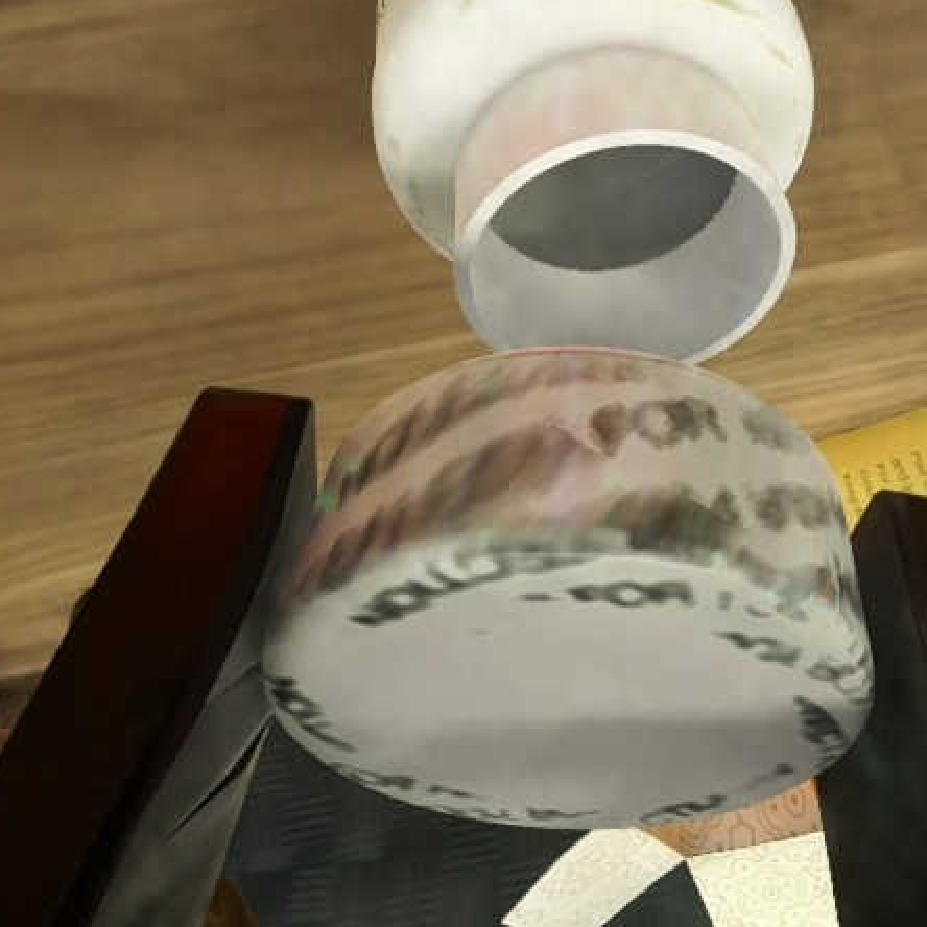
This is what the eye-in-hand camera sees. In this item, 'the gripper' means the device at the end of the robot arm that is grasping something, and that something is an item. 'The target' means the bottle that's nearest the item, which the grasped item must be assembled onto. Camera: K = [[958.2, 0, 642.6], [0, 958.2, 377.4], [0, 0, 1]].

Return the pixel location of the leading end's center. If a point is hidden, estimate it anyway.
x=588, y=515

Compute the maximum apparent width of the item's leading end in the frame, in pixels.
503 px

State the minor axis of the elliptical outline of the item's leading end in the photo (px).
306 px

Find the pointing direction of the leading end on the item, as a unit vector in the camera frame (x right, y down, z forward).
[0.02, -0.71, 0.71]

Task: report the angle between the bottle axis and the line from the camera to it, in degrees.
45 degrees

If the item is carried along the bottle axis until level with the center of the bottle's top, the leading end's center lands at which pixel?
x=559, y=307

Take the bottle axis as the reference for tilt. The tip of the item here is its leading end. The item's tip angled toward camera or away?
away

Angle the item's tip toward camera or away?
toward

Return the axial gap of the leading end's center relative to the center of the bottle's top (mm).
22.6 mm

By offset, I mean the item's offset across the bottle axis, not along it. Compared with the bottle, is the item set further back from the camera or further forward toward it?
Further back

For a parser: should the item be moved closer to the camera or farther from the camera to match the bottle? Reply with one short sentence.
It should be moved closer to the camera.

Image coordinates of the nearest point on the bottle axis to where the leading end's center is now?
x=671, y=482

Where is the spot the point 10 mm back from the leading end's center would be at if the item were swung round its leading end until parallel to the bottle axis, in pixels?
x=605, y=635

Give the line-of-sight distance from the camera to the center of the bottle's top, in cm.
8.7 cm
